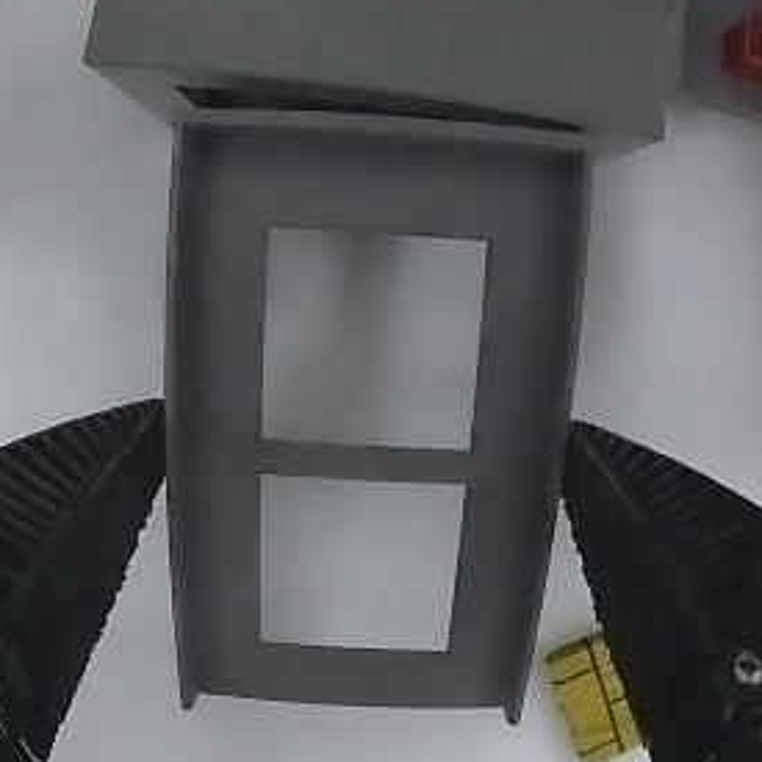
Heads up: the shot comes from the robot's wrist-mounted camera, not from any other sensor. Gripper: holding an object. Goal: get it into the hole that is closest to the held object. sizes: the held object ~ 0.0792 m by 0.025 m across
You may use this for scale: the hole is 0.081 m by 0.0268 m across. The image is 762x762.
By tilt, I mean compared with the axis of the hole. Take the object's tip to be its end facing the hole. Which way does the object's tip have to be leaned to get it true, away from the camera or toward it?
Away
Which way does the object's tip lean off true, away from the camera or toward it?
Toward
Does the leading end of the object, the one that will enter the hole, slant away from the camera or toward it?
toward
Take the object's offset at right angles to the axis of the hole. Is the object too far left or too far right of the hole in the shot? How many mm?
Right, 3.6 mm
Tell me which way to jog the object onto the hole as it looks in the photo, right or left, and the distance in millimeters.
Left, 3.6 millimeters
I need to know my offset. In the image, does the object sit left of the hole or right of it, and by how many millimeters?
Right of it, 3.6 mm
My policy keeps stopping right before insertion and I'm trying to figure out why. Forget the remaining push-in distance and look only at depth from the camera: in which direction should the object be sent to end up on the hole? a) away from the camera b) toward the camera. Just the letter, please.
a
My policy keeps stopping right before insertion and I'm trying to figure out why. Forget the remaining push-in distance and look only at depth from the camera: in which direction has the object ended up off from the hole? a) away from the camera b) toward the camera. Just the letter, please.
b
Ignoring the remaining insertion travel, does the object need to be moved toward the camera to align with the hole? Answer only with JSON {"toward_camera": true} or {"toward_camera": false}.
{"toward_camera": false}
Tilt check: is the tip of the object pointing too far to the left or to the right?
left
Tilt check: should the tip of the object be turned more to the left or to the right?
right
